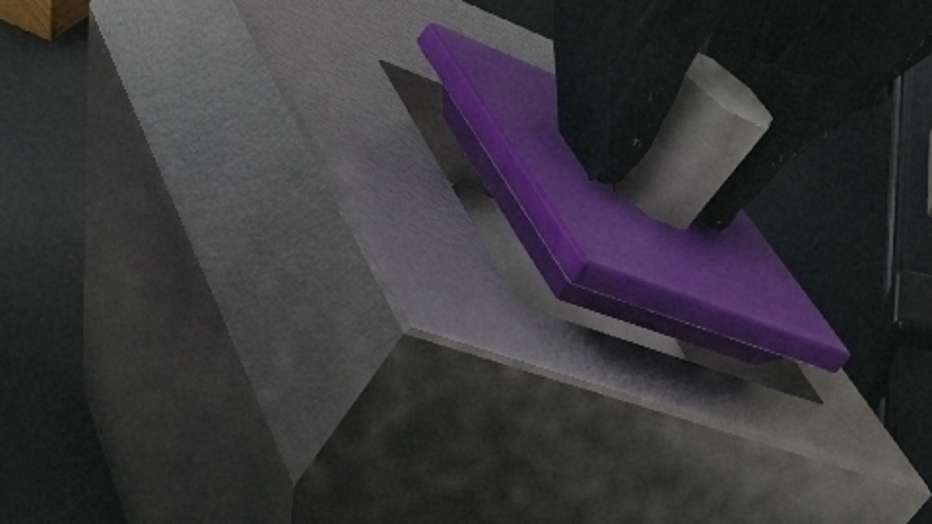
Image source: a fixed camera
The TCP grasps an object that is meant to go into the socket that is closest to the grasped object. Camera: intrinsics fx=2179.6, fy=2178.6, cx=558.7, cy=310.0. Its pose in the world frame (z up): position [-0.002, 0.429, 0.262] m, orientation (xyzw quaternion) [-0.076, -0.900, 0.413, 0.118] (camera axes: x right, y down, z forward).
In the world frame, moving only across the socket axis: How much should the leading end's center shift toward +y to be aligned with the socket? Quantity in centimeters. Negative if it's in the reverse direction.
-0.86
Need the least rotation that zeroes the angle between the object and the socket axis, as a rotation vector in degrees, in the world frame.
[1, 2, 0]
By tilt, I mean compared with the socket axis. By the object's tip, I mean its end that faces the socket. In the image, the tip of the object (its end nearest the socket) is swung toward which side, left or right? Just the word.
left
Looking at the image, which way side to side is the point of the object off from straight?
Left
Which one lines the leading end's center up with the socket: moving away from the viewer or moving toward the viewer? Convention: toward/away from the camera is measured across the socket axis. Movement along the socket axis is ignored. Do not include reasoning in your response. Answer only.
Away
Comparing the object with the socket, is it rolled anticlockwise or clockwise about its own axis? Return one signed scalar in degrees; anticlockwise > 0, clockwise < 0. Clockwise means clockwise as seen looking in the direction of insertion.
3
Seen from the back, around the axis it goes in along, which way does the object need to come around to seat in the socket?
Clockwise
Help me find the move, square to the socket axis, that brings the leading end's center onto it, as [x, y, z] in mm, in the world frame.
[-4.2, -8.6, -3.0]
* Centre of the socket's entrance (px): (600, 231)
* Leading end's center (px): (598, 242)
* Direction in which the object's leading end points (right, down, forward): [-0.58, 0.73, 0.36]
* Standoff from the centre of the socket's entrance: 0.21 cm
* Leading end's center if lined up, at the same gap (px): (608, 219)
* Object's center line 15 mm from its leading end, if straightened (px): (661, 157)
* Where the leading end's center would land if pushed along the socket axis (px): (589, 253)
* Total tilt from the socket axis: 2°
